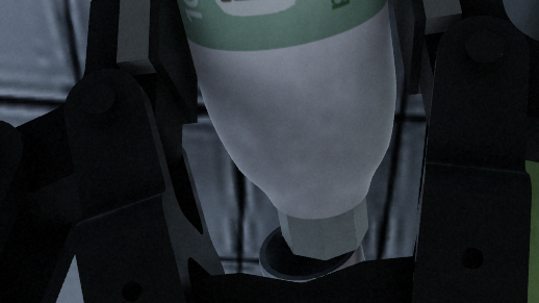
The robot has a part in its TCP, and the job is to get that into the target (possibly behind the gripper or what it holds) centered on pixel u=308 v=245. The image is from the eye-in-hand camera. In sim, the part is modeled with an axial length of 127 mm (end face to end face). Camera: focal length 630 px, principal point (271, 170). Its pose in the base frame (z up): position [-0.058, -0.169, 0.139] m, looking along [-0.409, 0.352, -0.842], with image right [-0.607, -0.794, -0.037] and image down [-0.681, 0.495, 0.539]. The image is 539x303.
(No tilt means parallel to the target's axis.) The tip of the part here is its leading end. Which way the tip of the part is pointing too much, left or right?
It points too much to the left.
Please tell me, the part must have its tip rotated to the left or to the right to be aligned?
To the right.
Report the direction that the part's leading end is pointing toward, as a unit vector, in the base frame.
[-0.89, 0.46, -0.01]
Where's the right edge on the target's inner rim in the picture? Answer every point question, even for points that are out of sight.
(351, 233)
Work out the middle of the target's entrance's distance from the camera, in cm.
15.3 cm
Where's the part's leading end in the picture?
(325, 231)
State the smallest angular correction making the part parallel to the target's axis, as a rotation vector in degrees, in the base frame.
[1, 1, 5]
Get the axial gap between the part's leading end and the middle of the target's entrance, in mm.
5.1 mm
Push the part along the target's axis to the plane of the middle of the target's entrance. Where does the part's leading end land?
(330, 248)
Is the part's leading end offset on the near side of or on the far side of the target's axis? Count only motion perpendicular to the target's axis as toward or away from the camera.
near side
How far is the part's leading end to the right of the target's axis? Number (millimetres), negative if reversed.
4.8
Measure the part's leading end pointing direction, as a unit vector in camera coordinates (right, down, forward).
[0.18, 0.83, 0.54]
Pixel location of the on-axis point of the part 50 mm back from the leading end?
(290, 27)
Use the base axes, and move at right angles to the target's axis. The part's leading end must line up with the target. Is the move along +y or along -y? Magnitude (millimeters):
+y, 4.9 mm
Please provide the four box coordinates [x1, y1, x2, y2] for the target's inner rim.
[265, 217, 351, 276]
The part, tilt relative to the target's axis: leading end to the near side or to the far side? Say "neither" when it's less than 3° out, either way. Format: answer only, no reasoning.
neither
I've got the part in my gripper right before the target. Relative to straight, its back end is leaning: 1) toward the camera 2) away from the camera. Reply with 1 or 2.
1
